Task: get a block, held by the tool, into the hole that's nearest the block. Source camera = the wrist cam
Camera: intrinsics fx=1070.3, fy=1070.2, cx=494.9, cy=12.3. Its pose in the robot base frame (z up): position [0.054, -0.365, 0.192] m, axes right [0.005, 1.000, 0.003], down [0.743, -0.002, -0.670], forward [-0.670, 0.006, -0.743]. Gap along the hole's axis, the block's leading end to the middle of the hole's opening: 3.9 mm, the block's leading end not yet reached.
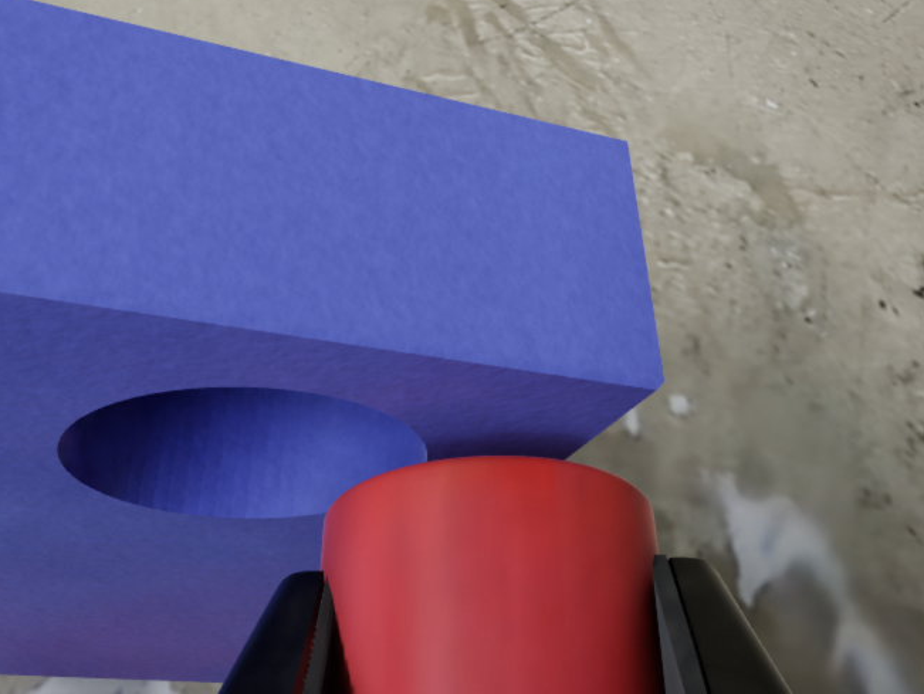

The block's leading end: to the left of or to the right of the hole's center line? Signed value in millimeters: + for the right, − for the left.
22
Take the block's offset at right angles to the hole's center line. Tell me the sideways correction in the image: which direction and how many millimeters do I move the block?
Left, 22 mm
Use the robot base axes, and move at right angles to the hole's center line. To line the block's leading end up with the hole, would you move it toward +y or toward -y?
-y
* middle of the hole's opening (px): (247, 460)
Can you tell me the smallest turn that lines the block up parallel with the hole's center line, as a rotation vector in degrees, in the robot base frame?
[0, 2, 1]
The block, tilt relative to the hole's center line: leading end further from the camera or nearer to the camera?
further
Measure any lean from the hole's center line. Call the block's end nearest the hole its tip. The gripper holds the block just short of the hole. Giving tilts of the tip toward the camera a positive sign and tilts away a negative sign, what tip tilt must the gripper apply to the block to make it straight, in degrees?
+1.9°
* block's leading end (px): (489, 516)
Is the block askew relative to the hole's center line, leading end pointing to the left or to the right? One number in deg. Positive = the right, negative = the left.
1.0
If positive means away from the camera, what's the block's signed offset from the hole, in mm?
+3 mm
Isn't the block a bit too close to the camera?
No
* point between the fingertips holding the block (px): (491, 623)
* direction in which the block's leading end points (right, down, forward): [-0.03, -0.72, 0.69]
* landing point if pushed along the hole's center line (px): (487, 471)
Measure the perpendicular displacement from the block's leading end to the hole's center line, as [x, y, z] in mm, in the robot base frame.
[0.8, -21.2, 5.5]
